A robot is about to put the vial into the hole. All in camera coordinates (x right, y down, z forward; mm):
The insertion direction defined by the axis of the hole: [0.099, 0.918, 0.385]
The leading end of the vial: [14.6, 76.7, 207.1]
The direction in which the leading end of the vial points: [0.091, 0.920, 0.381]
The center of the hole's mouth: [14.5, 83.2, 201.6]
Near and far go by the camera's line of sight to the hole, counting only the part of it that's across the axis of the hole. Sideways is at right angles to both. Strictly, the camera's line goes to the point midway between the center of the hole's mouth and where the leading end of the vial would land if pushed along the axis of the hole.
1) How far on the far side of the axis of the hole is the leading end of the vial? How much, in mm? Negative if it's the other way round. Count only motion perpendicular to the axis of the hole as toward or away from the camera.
7.6

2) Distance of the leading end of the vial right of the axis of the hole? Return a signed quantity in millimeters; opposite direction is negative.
0.6

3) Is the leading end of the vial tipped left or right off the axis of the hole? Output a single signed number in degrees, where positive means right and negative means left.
0
